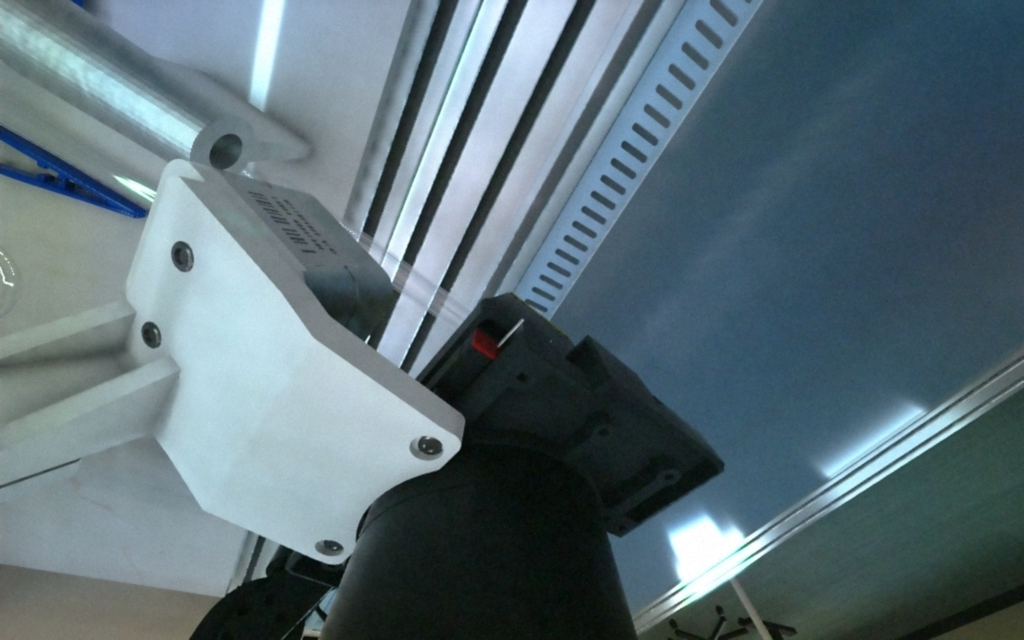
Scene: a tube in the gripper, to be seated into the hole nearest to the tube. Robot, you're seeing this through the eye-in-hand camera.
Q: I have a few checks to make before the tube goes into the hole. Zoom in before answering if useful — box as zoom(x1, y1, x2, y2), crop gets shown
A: zoom(150, 40, 310, 200)
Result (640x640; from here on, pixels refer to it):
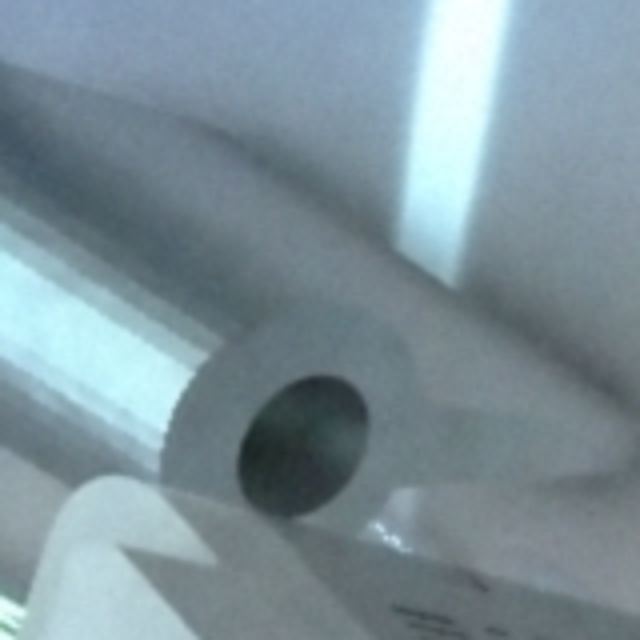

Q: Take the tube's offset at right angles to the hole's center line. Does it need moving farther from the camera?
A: Yes.

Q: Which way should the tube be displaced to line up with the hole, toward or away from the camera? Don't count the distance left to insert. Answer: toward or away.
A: away
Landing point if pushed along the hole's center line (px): (280, 457)
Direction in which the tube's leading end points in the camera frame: [-0.76, -0.56, -0.31]
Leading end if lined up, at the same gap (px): (518, 582)

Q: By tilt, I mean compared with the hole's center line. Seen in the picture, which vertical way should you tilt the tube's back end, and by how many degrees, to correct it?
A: Up, 3°

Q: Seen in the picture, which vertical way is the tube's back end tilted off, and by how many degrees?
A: Down, 3°
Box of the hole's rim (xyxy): [237, 374, 369, 519]
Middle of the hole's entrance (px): (306, 448)
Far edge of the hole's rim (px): (352, 478)
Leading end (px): (496, 593)
